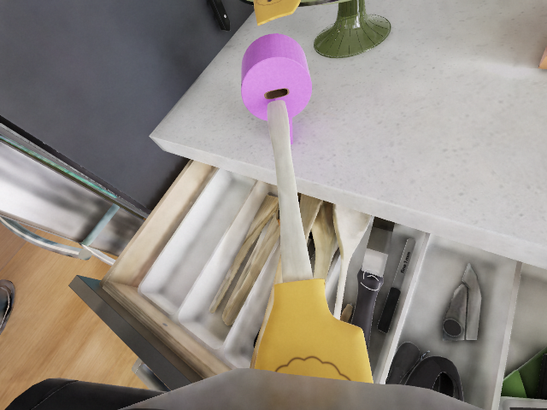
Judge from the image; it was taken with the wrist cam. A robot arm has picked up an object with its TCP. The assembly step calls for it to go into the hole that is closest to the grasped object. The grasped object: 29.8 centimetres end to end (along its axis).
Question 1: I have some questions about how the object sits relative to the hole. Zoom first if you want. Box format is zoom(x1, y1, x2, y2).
zoom(220, 60, 320, 160)
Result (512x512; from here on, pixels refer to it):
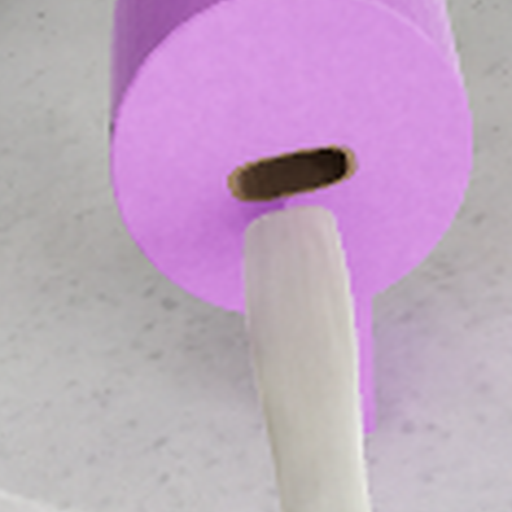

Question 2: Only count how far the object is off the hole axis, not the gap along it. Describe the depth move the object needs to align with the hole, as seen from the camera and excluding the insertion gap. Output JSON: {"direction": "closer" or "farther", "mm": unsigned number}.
{"direction": "closer", "mm": 2.8}

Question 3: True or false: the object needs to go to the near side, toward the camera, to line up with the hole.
True

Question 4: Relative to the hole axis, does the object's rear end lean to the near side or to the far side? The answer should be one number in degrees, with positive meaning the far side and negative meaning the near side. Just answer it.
-3
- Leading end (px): [287, 216]
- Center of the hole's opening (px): [292, 174]
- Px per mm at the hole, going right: 5.0
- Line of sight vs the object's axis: 33°
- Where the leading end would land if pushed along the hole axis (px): [284, 187]
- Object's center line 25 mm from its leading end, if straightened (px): [296, 301]
